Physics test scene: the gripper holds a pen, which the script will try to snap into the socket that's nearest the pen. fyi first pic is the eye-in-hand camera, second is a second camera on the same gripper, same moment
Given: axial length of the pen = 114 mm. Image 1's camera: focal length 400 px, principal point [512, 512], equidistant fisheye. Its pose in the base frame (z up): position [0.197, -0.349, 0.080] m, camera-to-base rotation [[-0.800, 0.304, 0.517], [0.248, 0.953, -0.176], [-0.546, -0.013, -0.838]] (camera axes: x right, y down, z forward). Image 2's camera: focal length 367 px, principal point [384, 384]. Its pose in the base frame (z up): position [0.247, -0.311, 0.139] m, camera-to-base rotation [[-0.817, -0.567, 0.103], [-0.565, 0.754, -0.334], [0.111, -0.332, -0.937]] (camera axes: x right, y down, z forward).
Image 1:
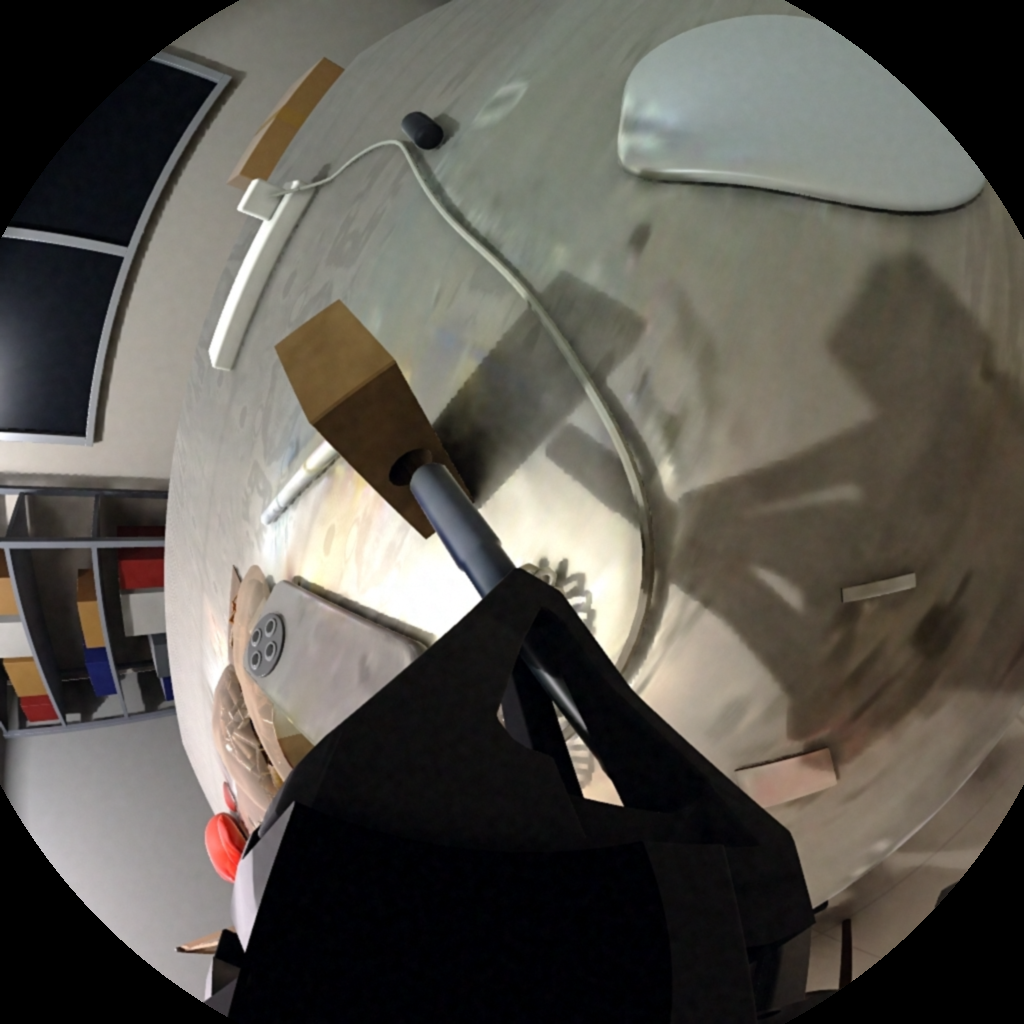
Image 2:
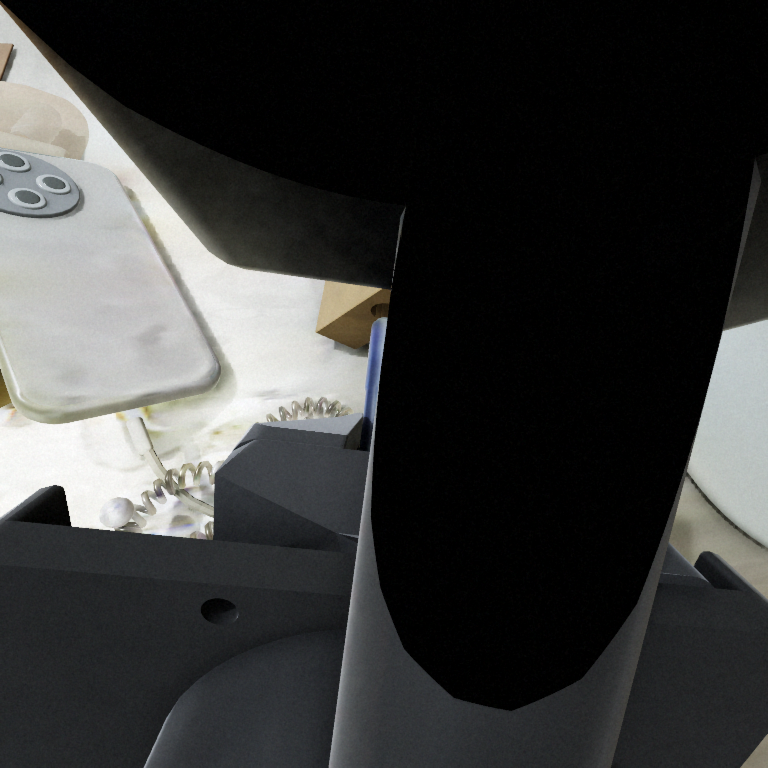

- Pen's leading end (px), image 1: [425, 474]
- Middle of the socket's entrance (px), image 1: [411, 467]
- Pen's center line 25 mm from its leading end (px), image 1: [463, 530]
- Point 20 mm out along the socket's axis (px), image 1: [443, 512]
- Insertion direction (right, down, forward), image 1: [-0.60, -0.69, 0.40]
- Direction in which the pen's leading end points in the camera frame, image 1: [-0.54, -0.67, 0.50]
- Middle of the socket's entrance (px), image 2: [387, 312]
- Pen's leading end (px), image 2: [386, 323]
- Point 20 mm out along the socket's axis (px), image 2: [382, 353]
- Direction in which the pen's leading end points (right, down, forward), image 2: [0.08, -0.89, 0.45]
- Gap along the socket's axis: 3.2 mm
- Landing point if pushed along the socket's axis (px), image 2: [387, 317]
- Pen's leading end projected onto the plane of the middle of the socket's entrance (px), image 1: [421, 468]

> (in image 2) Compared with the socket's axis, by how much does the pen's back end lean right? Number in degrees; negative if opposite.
1

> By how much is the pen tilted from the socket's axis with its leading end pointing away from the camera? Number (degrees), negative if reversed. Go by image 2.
7

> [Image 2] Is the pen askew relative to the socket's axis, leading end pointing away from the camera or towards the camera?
Away

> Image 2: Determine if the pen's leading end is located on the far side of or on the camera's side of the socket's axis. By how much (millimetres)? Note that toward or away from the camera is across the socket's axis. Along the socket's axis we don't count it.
4.2 mm to the far side

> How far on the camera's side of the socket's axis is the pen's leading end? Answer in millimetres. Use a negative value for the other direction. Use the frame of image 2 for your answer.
-4.2

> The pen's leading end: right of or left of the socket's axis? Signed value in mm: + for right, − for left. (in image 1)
2.4
